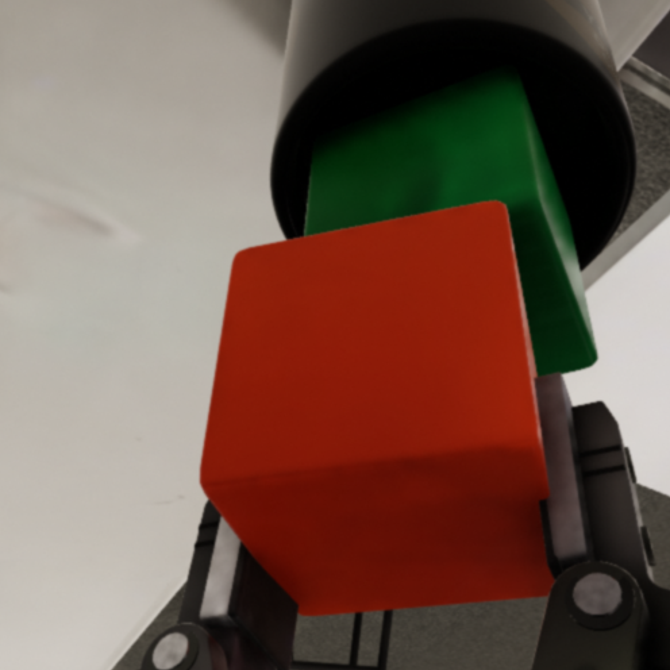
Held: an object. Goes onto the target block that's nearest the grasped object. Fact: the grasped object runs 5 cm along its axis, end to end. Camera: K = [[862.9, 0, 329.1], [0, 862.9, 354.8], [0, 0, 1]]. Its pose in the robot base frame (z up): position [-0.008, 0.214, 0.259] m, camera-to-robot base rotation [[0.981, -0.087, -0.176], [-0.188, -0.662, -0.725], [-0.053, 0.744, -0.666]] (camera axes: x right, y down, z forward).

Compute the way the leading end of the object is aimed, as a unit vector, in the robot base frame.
[-0.01, 0.04, -1.00]
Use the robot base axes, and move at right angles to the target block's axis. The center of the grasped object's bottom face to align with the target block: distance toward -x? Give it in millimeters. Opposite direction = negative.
-11
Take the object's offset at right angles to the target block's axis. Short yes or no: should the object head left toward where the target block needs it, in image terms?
No
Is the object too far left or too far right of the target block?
left
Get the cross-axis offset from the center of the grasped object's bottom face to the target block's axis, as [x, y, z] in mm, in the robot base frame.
[11.1, -12.1, 0.0]
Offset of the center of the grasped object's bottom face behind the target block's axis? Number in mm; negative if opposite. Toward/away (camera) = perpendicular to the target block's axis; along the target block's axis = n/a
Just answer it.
-11
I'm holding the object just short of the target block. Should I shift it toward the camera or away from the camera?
I should shift it away from the camera.
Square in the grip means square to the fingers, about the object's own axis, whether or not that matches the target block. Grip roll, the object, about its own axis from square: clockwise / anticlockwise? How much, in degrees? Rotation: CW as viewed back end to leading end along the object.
Clockwise, 7 degrees
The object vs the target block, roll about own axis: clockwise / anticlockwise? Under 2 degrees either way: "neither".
Clockwise
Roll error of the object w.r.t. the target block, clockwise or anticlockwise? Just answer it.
Clockwise
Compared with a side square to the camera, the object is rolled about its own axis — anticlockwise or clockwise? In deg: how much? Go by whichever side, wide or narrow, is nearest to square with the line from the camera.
Anticlockwise, 13 degrees
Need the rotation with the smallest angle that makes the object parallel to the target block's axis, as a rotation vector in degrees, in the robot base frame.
[-2, 0, 0]
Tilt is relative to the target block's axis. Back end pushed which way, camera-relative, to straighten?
Toward the camera.
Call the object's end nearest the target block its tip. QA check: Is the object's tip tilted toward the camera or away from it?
The tip is tilted 2° toward the camera.
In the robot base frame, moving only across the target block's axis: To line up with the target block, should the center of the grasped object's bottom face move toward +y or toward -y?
-y
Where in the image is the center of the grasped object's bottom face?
x=394, y=313
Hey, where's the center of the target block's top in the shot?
x=455, y=325
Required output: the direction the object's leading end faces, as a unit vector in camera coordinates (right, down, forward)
[0.04, -0.77, 0.64]
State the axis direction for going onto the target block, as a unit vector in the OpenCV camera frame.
[0.05, -0.74, 0.67]
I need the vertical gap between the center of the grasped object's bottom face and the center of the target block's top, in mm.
7 mm
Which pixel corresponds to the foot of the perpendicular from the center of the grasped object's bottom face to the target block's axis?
x=456, y=349
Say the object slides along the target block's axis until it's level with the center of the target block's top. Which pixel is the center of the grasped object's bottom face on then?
x=395, y=289
